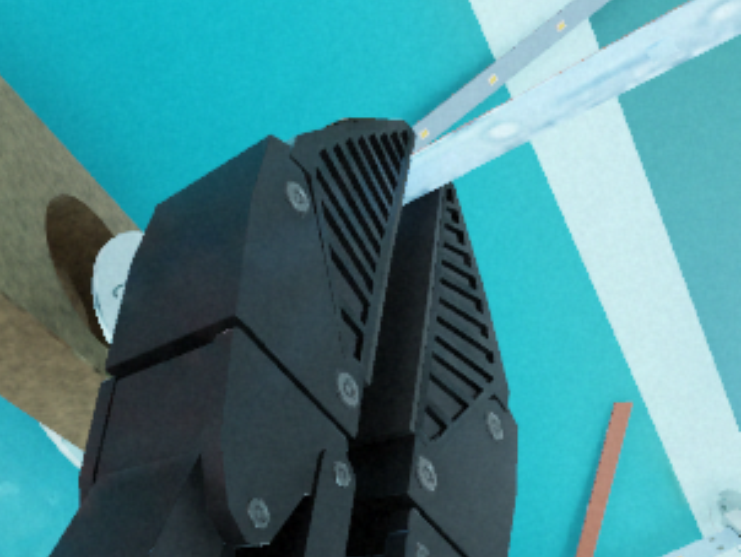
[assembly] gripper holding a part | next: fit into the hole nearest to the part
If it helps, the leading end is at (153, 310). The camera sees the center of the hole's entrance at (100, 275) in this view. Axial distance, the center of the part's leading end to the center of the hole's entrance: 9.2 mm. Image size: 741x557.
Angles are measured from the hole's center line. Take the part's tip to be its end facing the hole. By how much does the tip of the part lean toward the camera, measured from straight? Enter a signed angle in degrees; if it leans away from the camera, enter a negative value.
-18°
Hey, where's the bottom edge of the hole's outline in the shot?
(140, 356)
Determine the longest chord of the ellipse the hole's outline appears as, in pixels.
181 px
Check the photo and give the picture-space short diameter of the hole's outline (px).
70 px
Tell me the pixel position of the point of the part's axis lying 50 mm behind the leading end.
(324, 229)
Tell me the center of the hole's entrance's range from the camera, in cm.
18.8 cm
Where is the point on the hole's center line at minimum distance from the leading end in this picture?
(130, 260)
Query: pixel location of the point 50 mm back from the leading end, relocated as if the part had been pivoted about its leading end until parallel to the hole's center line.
(341, 223)
